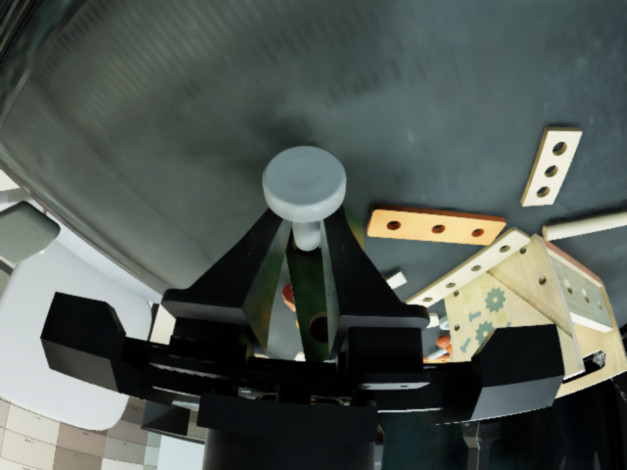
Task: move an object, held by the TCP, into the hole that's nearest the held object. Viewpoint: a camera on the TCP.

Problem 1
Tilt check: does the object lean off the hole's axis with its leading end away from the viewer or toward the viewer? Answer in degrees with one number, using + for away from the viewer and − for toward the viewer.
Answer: -7
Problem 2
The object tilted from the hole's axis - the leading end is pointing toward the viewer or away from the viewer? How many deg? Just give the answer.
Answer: toward, 7°
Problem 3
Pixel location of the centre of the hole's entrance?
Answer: [307, 241]
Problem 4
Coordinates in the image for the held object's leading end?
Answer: [307, 239]
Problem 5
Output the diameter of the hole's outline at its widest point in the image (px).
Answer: 29 px
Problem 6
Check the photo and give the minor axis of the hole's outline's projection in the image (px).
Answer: 27 px
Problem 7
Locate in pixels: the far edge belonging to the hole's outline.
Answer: [306, 228]
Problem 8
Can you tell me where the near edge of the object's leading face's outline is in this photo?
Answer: [308, 251]
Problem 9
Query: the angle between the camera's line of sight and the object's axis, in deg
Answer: 28°
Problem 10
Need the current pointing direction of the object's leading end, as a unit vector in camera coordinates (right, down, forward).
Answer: [0.01, 0.48, 0.88]
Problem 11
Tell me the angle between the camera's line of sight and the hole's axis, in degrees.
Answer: 21°
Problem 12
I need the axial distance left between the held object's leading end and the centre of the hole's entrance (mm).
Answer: 2.6 mm
